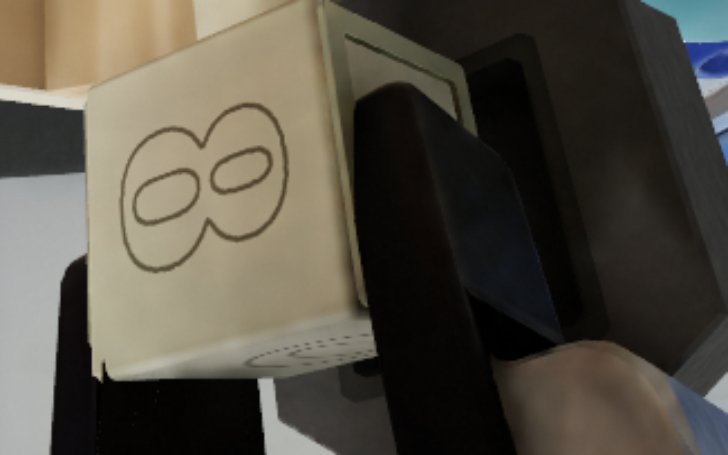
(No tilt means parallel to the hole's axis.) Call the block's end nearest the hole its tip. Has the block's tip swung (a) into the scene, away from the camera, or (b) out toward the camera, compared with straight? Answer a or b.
a

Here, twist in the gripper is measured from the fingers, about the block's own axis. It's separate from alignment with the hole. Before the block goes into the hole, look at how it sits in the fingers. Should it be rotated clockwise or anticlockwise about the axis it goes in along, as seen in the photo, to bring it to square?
It should be rotated anticlockwise.

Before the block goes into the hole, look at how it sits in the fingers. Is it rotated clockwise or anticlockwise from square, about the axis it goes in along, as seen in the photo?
It's rotated clockwise from square.

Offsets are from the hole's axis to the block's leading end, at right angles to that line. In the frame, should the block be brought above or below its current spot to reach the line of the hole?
Above

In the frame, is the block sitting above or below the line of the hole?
Below

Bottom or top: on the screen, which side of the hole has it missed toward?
bottom

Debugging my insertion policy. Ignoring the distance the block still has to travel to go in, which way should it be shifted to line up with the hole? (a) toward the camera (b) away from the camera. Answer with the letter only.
b

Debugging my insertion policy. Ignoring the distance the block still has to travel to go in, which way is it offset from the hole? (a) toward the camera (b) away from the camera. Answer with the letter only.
a

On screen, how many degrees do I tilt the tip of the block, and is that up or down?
3.3°, up

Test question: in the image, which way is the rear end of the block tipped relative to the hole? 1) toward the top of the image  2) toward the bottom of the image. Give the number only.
1

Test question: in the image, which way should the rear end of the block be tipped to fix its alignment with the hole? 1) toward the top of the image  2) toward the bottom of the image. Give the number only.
2
